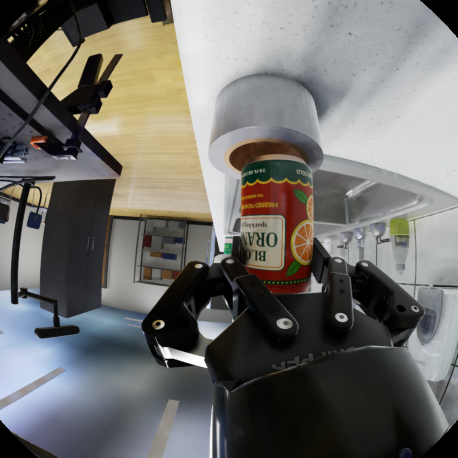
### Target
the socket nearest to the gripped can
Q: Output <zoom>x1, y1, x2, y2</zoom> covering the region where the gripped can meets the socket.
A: <zoom>150, 130, 380, 360</zoom>
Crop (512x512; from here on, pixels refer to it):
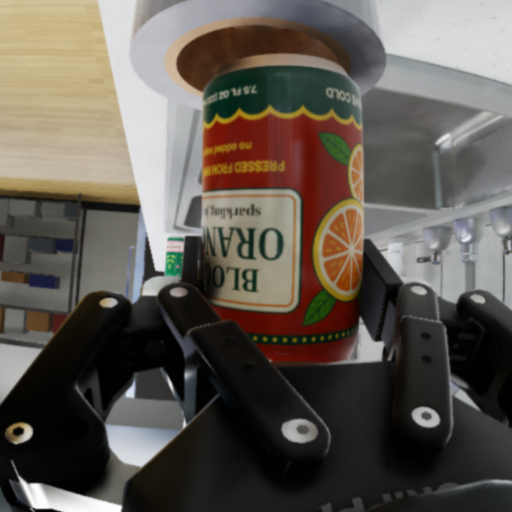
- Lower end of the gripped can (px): [281, 75]
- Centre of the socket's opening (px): [257, 70]
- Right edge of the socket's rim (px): [338, 72]
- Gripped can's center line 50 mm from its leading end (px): [282, 211]
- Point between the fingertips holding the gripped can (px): [276, 256]
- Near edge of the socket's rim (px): [254, 25]
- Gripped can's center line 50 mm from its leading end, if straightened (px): [280, 209]
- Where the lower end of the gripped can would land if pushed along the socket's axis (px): [280, 62]

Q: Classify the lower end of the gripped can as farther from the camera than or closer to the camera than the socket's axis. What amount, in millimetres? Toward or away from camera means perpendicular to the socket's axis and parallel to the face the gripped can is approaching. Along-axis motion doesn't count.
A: Closer, 6 mm

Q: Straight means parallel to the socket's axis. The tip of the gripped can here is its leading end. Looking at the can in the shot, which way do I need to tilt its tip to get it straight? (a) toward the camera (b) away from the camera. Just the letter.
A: b

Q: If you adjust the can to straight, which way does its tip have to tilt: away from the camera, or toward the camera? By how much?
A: Away from the camera, 10 degrees

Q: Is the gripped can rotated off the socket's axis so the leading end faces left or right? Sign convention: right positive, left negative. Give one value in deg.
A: -1

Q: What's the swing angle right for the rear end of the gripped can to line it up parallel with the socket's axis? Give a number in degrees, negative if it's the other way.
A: -1
